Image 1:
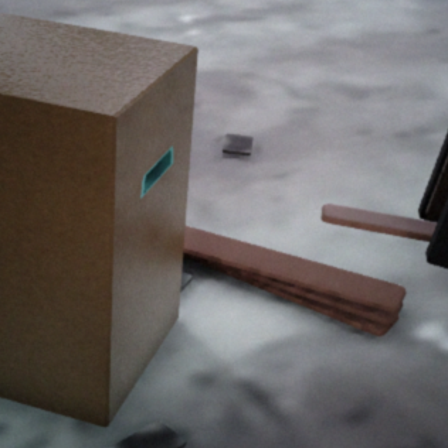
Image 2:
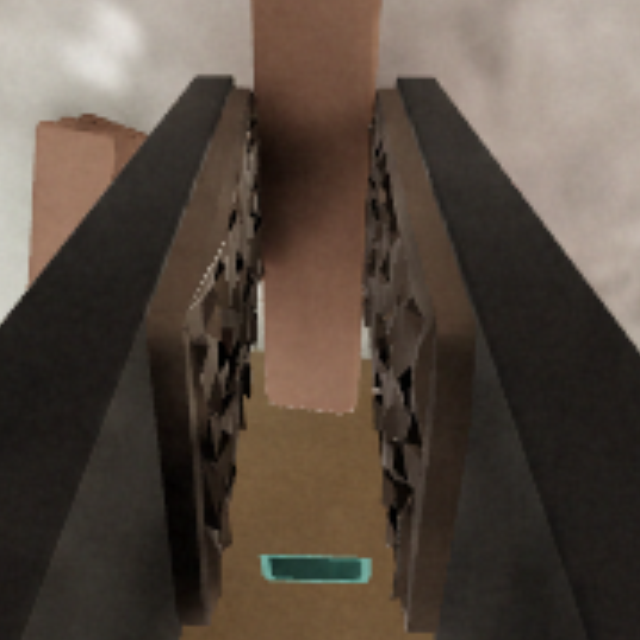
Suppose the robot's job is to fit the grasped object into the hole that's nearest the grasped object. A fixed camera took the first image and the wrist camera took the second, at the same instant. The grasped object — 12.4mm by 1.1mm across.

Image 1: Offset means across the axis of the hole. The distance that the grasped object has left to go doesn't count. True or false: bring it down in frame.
False

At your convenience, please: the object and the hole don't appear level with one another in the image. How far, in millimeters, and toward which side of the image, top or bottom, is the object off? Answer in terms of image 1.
Toward the bottom, 1.1 mm

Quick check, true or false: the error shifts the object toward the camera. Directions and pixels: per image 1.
False

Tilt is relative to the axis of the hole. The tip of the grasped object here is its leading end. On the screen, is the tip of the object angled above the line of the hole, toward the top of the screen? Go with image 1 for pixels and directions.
No

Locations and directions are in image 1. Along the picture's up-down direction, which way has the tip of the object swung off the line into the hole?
Downward

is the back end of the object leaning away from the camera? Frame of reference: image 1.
yes

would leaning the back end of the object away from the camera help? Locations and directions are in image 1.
no
